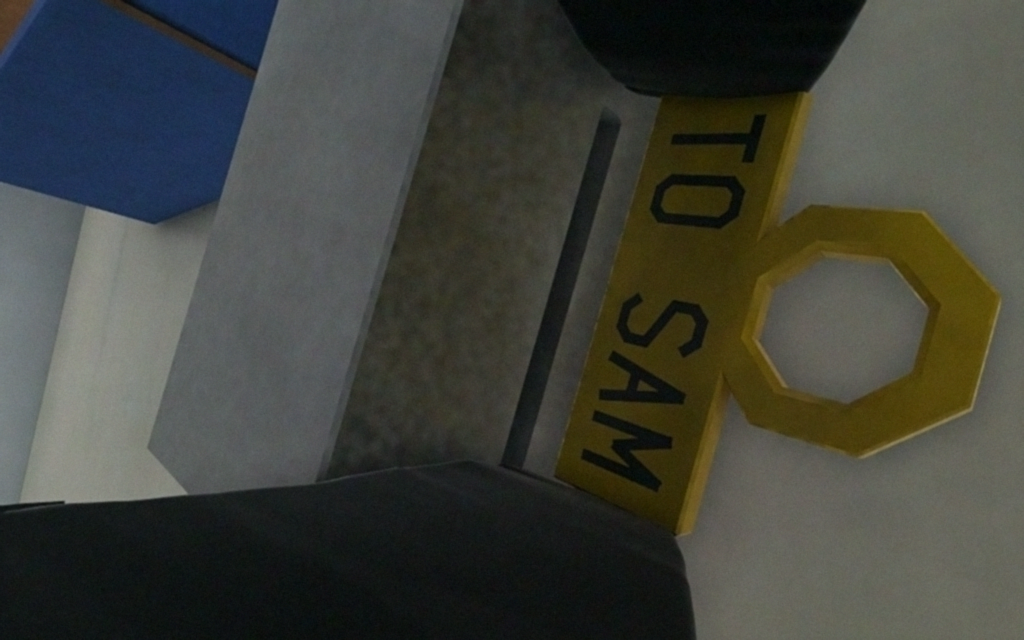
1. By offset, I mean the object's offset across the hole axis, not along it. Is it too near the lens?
No

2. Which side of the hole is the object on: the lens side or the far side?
the far side

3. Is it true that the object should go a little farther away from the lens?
No

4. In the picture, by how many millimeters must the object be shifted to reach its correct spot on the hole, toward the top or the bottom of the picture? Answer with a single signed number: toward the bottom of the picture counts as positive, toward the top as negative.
+2.5 mm

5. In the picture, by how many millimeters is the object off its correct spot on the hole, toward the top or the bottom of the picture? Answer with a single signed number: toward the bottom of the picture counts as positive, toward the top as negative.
-2.5 mm
